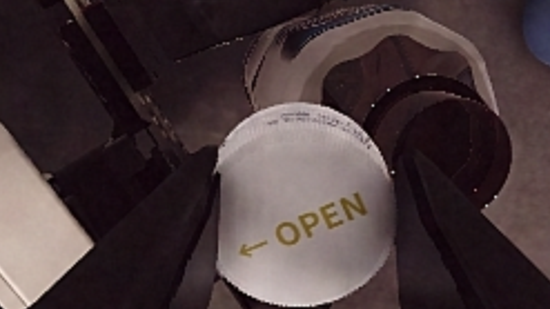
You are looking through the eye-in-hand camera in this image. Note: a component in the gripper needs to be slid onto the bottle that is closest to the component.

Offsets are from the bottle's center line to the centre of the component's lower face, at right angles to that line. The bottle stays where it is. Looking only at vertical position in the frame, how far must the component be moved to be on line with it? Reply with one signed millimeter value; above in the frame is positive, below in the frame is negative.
+1.7 mm
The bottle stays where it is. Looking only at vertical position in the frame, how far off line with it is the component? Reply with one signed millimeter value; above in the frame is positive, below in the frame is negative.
-1.7 mm
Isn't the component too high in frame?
No
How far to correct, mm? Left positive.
-30.9 mm
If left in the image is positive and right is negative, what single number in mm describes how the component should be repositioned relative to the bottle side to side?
-30.9 mm
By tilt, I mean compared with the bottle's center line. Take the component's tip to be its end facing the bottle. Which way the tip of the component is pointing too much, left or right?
It points too much to the right.
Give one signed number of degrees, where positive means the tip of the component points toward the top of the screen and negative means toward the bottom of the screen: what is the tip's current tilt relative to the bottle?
7
